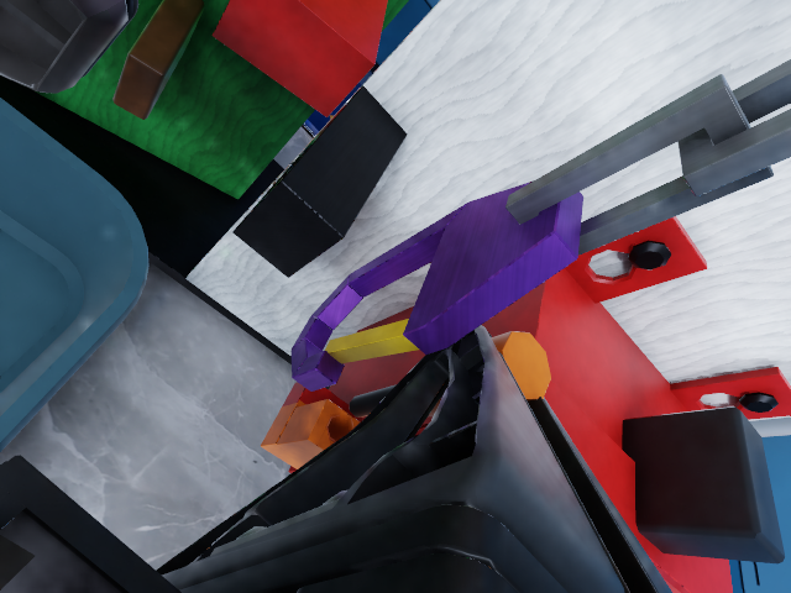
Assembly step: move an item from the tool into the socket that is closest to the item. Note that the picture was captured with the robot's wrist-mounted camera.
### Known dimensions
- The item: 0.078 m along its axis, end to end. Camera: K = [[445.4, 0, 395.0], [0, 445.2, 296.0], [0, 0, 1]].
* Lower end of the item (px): (353, 408)
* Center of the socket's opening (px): (340, 428)
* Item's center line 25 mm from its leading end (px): (392, 398)
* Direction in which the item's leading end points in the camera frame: [-0.57, 0.31, 0.76]
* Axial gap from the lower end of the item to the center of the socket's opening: 10.1 mm
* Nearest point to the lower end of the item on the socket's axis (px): (356, 425)
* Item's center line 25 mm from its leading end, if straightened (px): (399, 396)
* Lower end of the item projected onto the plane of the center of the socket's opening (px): (337, 412)
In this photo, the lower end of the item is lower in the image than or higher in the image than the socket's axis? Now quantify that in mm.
5.9 mm higher
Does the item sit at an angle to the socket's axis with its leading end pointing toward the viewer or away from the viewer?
Away
